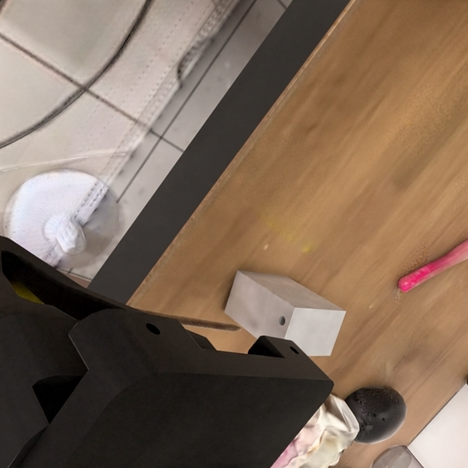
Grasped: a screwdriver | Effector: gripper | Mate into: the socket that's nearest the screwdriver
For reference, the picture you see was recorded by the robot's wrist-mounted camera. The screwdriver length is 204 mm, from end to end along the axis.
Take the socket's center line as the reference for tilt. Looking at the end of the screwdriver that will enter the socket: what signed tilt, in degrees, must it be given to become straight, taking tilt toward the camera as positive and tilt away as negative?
20°
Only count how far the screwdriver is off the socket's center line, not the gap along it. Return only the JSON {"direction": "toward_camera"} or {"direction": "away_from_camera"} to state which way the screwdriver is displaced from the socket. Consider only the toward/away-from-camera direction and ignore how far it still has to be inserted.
{"direction": "away_from_camera"}
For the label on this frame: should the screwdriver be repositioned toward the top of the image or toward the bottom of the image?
Top
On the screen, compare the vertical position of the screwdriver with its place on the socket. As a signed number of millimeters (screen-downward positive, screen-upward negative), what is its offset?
+6 mm
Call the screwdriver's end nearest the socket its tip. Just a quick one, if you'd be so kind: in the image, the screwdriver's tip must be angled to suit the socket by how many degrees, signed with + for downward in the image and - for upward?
-4°
